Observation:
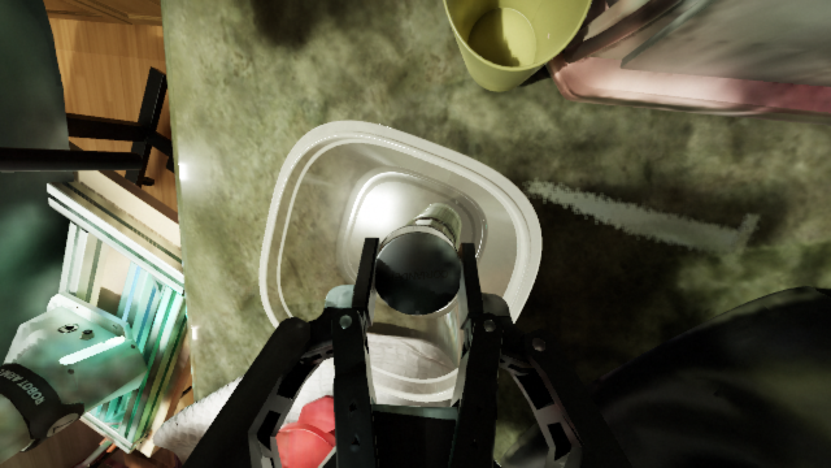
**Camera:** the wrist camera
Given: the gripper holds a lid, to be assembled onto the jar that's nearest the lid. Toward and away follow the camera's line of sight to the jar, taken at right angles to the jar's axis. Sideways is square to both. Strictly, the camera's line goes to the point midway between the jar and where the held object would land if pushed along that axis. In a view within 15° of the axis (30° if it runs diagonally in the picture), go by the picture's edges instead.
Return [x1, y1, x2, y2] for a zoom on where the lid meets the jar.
[350, 190, 500, 340]
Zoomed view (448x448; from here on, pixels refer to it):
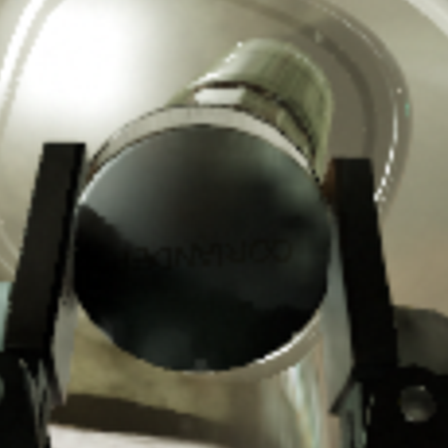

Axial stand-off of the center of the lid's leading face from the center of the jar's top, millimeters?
Unclear from this far: roughly 23 to 42 mm. A closer look would settle it.

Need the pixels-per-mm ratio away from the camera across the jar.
4.3

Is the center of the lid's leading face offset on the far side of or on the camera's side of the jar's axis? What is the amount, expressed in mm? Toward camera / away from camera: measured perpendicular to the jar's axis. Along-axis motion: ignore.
3 mm to the camera's side

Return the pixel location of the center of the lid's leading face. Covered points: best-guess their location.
(199, 223)

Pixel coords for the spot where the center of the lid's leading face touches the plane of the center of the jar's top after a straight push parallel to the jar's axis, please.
(229, 171)

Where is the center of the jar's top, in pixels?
(220, 180)

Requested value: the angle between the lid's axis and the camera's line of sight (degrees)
20

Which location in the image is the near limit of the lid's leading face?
(259, 114)

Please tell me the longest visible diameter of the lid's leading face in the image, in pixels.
253

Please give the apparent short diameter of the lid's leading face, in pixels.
235

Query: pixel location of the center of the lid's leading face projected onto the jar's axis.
(189, 233)

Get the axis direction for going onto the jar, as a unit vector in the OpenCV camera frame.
[0.20, -0.23, 0.95]

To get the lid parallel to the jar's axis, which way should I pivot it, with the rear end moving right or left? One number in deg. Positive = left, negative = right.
+10

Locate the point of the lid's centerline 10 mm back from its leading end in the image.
(200, 244)
